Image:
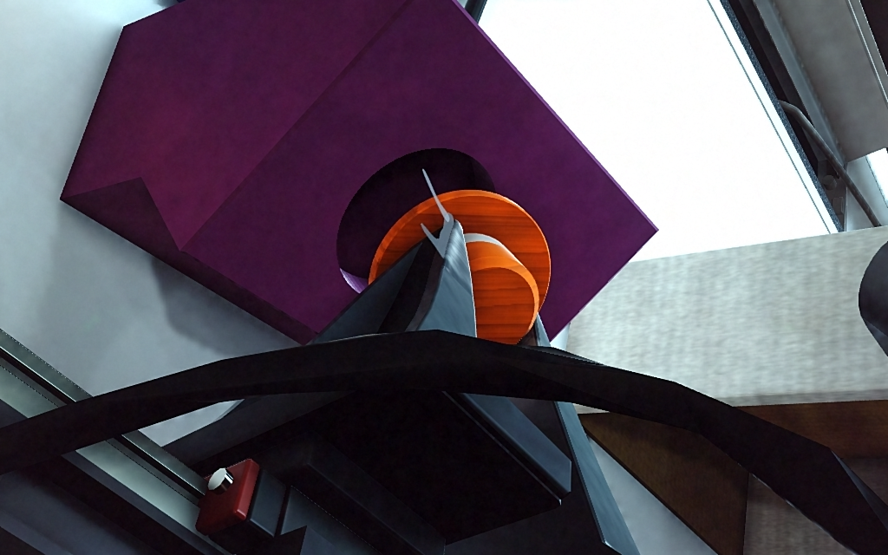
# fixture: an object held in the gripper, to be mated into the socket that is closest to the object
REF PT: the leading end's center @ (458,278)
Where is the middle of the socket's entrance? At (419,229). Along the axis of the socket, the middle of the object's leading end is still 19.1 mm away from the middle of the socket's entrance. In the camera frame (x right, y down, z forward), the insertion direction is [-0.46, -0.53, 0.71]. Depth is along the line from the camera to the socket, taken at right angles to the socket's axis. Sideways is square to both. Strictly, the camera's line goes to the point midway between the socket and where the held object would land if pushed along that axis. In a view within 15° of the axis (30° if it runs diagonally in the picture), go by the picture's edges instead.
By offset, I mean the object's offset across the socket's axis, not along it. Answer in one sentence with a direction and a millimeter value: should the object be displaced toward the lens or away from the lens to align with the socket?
It should be displaced 0.8 mm away from the lens.
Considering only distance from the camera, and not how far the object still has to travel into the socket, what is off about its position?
It is too close to the camera
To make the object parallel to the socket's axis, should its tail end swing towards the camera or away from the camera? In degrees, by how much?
14.3° away
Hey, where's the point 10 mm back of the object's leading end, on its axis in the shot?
(476,299)
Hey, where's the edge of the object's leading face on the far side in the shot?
(509,335)
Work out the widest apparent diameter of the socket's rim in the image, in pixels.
178
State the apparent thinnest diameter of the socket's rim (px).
133
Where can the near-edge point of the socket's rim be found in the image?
(372,175)
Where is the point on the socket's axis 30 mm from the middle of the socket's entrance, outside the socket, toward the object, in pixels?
(490,309)
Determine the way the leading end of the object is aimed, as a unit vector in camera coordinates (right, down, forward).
[-0.31, -0.40, 0.86]
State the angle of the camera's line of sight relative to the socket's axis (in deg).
41.5
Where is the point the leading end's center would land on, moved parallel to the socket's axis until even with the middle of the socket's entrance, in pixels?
(415,228)
